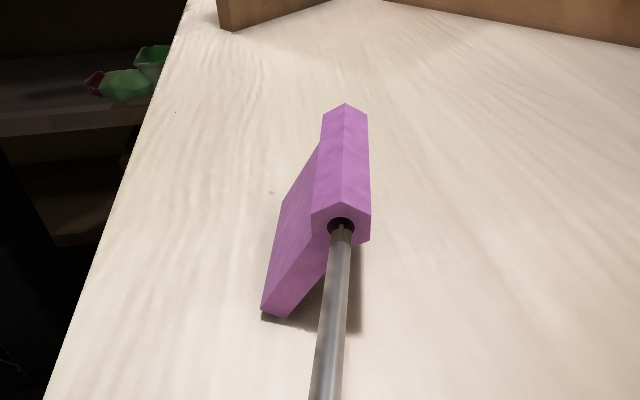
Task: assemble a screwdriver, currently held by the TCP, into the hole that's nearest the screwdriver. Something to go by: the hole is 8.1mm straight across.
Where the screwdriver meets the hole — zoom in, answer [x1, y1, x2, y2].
[280, 190, 430, 340]
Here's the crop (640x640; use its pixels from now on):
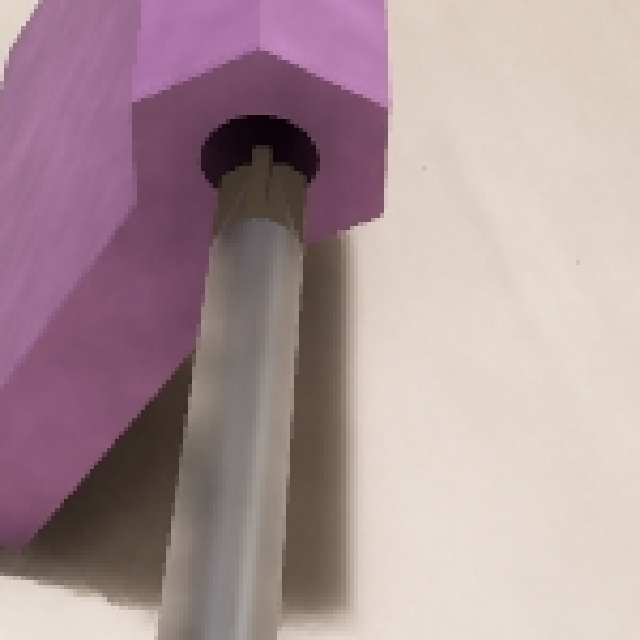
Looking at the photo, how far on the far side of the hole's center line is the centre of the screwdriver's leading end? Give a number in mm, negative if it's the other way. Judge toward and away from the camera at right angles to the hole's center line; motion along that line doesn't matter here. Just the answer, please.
0.1
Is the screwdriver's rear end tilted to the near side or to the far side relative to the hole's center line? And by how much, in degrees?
10° to the near side
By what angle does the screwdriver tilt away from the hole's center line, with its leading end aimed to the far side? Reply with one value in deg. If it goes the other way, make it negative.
10
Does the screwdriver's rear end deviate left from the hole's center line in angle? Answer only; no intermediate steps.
yes
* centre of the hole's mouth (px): (259, 161)
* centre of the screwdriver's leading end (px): (265, 171)
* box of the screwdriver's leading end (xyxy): [215, 128, 315, 213]
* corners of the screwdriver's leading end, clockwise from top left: (215, 171), (263, 128), (315, 171), (266, 213)
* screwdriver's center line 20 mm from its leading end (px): (246, 355)
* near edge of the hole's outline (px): (261, 115)
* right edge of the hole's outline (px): (320, 163)
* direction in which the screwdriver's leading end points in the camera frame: [0.10, -0.47, 0.87]
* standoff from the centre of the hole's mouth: 1.0 mm
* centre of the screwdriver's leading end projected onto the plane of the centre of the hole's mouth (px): (265, 162)
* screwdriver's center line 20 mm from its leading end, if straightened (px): (256, 399)
